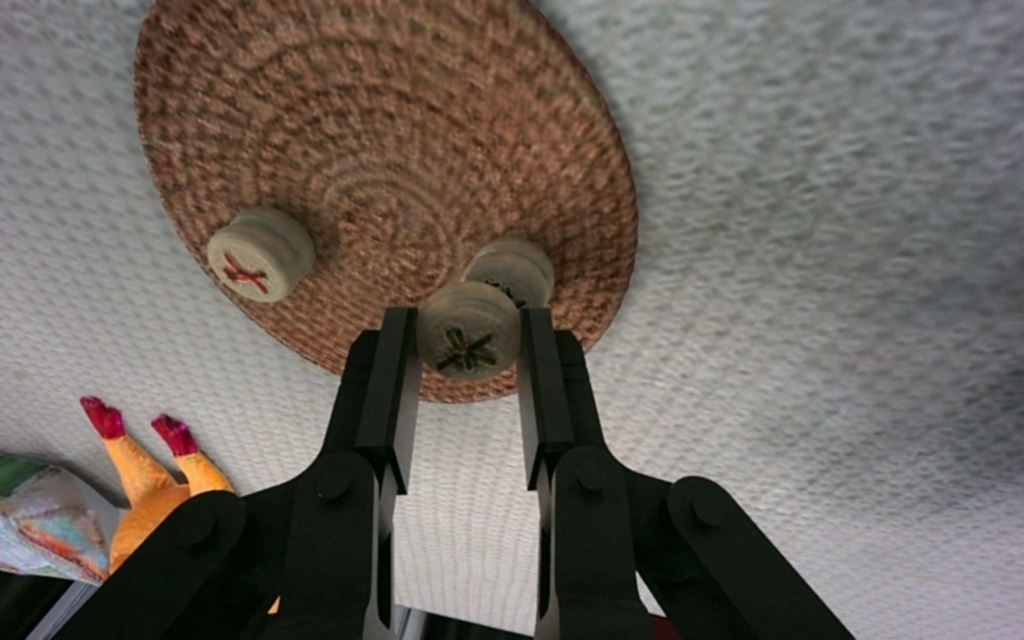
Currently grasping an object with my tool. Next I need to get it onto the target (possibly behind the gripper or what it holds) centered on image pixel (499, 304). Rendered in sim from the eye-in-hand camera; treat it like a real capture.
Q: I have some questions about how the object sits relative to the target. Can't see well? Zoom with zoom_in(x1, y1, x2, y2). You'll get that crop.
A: zoom_in(380, 240, 580, 440)
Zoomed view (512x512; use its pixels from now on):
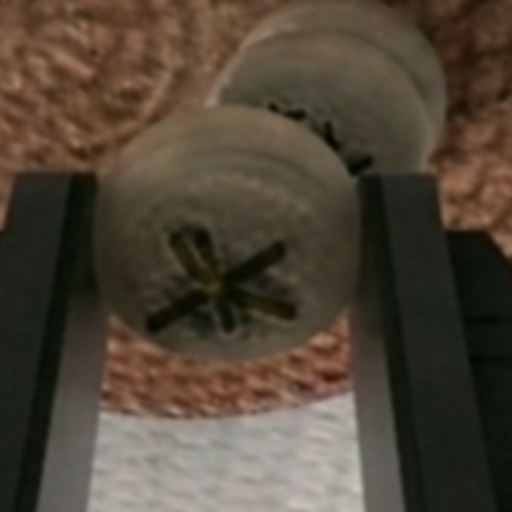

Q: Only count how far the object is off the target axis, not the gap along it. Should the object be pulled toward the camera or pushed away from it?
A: pushed

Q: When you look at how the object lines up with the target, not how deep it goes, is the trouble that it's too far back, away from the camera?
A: No

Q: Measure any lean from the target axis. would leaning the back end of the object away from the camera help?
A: yes

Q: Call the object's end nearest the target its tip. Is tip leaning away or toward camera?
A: away

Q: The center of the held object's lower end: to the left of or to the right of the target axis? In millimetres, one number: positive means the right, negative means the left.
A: -6.0

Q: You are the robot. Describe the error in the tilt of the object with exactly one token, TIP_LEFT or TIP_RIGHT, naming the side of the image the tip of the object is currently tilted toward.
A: TIP_LEFT

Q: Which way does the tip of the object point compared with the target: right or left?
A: Left

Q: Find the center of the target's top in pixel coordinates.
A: (306, 164)

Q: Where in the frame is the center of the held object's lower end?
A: (229, 214)

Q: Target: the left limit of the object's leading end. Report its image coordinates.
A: (102, 184)

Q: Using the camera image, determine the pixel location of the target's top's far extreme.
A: (279, 241)

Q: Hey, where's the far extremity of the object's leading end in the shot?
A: (202, 314)

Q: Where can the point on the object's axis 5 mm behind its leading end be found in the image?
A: (229, 241)

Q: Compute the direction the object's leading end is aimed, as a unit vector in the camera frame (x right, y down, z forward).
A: [-0.07, -0.52, 0.85]

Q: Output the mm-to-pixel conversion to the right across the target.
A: 8.9

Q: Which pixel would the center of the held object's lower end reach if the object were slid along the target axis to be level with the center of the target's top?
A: (261, 129)
